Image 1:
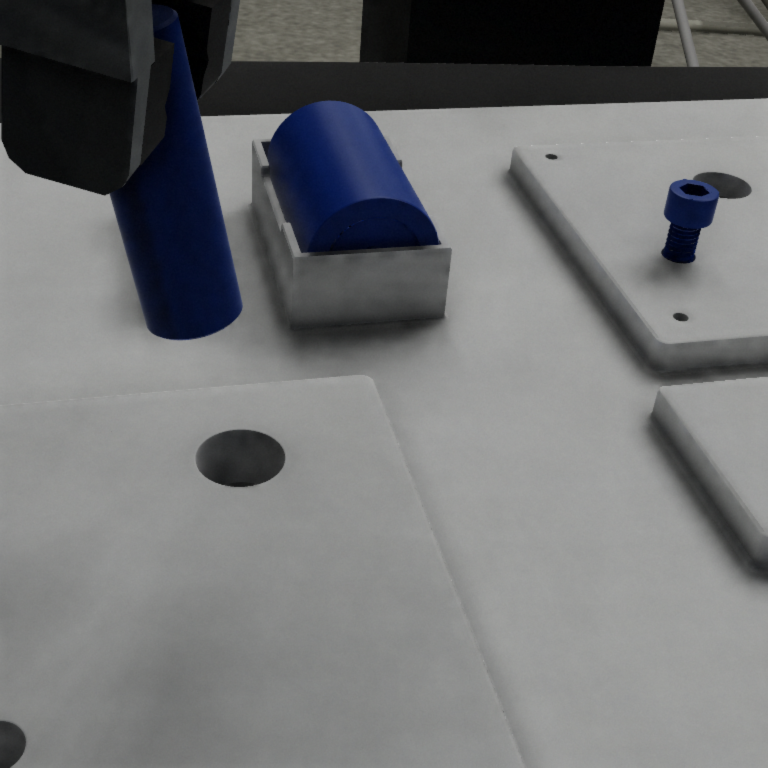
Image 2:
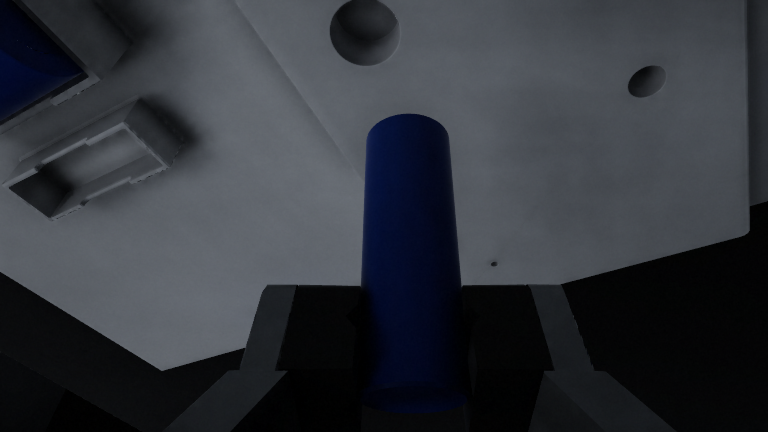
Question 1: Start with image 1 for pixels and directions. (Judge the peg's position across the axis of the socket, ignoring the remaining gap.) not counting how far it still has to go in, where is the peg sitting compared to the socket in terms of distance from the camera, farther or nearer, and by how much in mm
nearer, 7.7 mm
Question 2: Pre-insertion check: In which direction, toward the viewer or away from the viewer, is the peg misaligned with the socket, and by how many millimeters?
Toward the viewer, 7.7 mm
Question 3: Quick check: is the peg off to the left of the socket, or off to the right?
It's off to the left.
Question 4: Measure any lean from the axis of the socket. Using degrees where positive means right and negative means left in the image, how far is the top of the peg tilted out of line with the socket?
-10.8°
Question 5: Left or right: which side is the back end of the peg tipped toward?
Left
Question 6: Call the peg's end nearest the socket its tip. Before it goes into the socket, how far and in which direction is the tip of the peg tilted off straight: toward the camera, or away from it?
3.5° toward the camera
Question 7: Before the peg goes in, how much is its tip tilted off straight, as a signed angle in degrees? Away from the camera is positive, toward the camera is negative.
-3.5°
